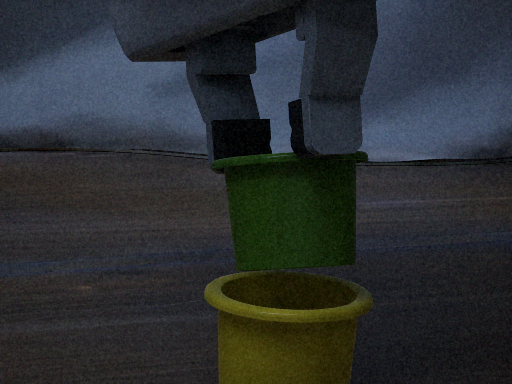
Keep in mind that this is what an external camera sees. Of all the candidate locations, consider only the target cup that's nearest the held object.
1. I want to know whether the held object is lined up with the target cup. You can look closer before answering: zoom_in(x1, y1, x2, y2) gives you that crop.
zoom_in(150, 70, 440, 360)
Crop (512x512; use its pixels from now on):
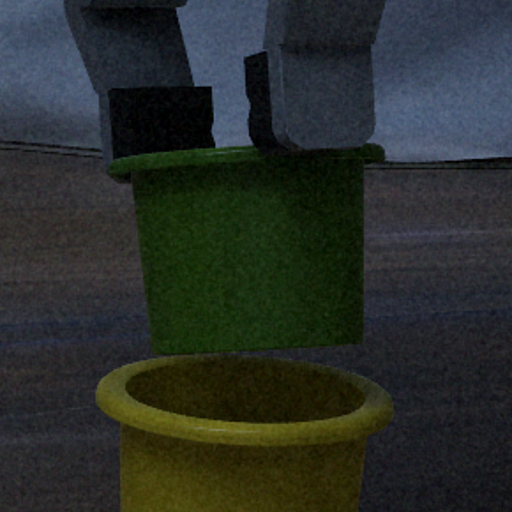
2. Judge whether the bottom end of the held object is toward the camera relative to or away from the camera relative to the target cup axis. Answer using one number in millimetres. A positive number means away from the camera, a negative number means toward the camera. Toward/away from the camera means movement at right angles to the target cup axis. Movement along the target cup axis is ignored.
0
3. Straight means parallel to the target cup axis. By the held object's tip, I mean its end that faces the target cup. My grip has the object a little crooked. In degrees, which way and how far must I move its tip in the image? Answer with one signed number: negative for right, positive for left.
6°
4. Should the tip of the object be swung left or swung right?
It should be swung left.
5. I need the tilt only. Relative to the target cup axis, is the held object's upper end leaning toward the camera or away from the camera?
Away
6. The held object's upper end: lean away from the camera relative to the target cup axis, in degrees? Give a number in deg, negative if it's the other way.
13
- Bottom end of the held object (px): x=257, y=349
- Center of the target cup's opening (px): x=245, y=389
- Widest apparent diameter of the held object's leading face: 212 px
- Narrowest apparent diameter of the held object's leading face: 3 px
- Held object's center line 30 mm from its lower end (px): x=248, y=187
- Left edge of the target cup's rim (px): x=124, y=382
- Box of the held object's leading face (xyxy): [151, 343, 363, 355]
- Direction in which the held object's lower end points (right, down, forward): [0.06, 1.00, -0.03]
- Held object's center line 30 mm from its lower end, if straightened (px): x=266, y=190
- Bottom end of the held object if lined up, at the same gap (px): x=247, y=349
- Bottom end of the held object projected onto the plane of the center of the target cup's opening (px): x=255, y=389
